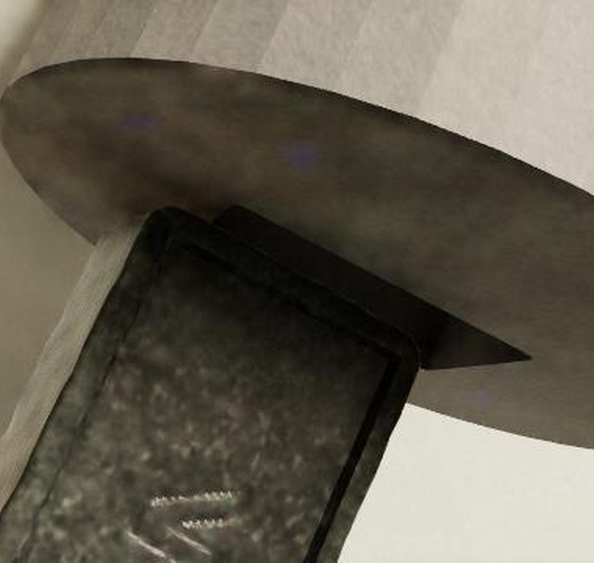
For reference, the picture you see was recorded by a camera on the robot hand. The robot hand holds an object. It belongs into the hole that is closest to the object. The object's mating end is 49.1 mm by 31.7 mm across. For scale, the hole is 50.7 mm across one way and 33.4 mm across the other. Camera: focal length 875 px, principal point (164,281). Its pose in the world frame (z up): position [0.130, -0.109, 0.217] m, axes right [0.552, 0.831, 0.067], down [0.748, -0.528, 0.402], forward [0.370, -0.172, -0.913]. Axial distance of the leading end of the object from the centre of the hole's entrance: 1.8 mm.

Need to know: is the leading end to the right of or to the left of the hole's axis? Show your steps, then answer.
Leading end at (261,274), hole at (343,297)
Gap along the axis ≈ 1.8 mm
Pushed straight in, it lands at (265,264)
Its miss has a component of 84.5 px left
Scale that way ≈ 6.23 px/mm
Offset = 84.5 / 6.23 = 13.6 mm
So: left
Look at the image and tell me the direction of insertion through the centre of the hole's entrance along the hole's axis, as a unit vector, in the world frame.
[-0.35, 0.77, -0.53]
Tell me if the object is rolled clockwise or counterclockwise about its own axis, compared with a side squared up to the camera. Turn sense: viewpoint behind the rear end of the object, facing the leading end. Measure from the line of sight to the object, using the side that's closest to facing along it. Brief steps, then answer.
Across its leading end, its midline runs from (140,208) to (373,335)
Square to the camera, that would run from (135,217) to (391,333)
So it's rolled about 20° clockwise
So: clockwise
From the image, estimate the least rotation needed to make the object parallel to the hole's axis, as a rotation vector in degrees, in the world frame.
[-4, -2, -1]
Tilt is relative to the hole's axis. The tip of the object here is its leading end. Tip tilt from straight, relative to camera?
4° toward the camera.
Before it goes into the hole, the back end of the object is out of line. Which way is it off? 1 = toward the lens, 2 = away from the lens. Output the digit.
2
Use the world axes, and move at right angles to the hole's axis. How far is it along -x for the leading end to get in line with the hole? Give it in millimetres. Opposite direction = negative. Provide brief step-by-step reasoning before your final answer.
Move right ≈ 13.6 mm, along [0.74, 0.58, 0.35]
Move to the far side ≈ 0.3 mm, along [0.58, -0.27, -0.77]
x: 13.6 × 0.74 + 0.3 × 0.58 = 10.2 mm
So: -10.2
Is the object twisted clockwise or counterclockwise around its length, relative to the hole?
clockwise
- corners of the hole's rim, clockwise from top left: (181,246), (234,201), (538,359), (426,371)
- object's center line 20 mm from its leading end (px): (210,386)
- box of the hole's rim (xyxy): [181, 201, 538, 371]
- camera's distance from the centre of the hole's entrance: 14.4 cm
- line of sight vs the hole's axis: 73°
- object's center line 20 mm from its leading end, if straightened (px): (212,386)
